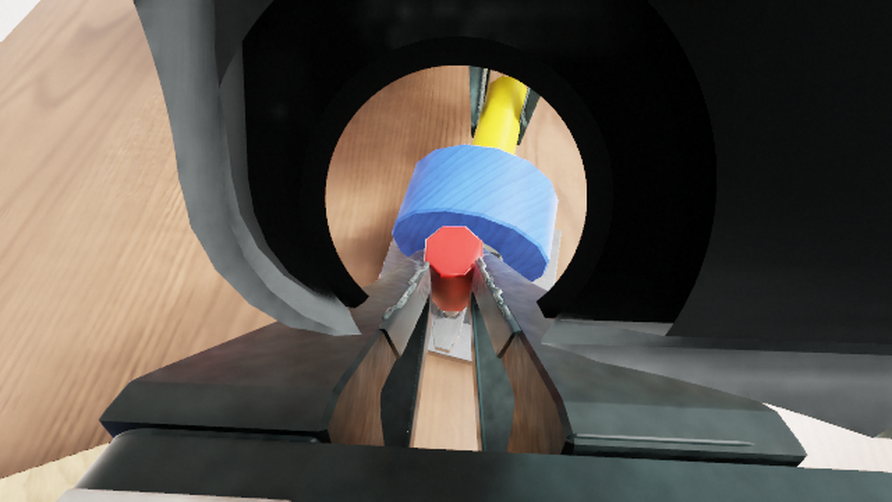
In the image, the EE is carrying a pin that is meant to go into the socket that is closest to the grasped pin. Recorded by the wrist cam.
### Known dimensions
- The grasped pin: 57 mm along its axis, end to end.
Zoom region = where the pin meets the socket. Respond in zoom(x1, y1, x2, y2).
zoom(370, 250, 510, 390)
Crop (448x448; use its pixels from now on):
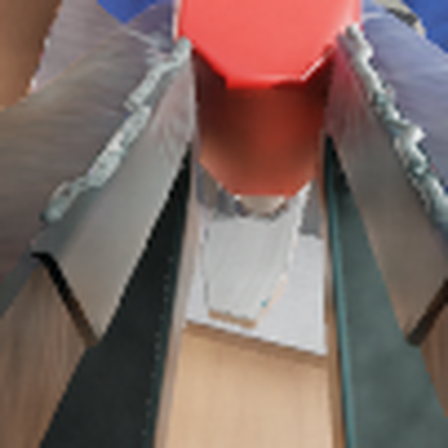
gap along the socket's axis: 0.001 m
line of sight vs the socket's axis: 17°
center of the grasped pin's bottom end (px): (261, 205)
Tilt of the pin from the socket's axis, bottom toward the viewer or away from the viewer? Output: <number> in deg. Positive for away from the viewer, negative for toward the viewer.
0
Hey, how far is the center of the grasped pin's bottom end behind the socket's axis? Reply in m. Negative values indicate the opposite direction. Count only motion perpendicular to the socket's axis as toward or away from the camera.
-0.003
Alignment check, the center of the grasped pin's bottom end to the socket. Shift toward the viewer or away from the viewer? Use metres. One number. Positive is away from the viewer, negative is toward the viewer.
0.003
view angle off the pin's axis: 17°
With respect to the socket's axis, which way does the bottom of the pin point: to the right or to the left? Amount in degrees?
0°
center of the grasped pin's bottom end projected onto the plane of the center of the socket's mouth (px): (261, 206)
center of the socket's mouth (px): (262, 186)
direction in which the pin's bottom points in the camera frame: [0.00, 0.45, 0.89]
